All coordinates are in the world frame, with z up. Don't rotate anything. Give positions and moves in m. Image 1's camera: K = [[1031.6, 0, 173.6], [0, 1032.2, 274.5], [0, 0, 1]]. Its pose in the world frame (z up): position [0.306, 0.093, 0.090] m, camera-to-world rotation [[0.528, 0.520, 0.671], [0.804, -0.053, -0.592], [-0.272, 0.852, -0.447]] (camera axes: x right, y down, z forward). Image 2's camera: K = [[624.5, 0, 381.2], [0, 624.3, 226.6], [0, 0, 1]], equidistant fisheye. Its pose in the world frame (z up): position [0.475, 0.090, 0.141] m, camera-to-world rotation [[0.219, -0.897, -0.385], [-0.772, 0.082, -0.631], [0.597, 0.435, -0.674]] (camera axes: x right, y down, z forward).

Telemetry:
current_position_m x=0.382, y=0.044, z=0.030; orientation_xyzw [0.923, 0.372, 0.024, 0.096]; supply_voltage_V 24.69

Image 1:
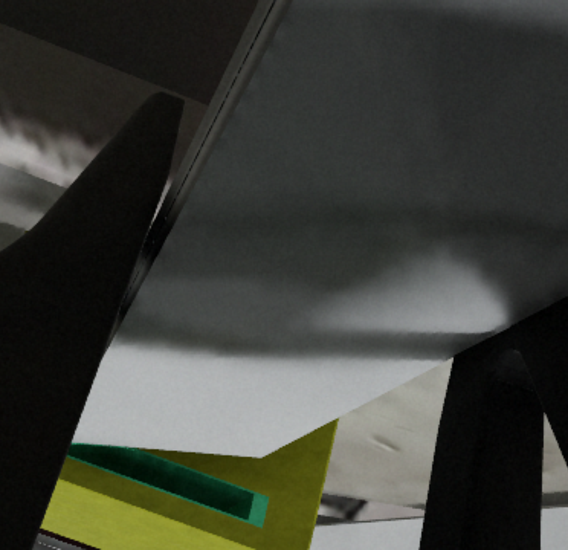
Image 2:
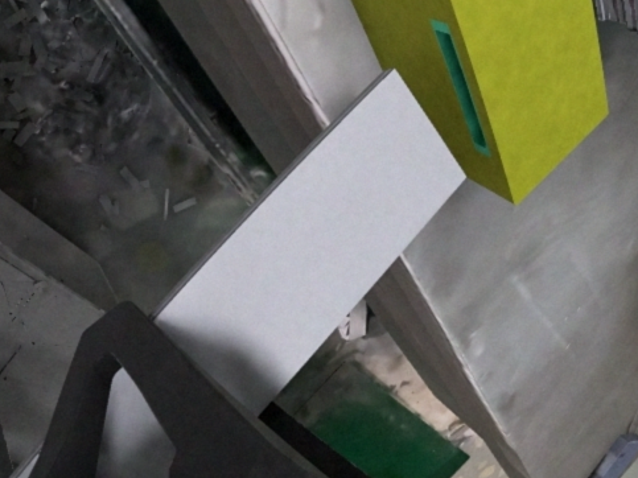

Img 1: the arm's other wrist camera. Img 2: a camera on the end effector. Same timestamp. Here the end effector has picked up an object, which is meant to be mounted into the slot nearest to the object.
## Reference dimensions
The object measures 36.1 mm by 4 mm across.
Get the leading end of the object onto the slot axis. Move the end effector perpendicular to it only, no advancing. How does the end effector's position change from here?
x=0.002, y=0.002, z=0.003
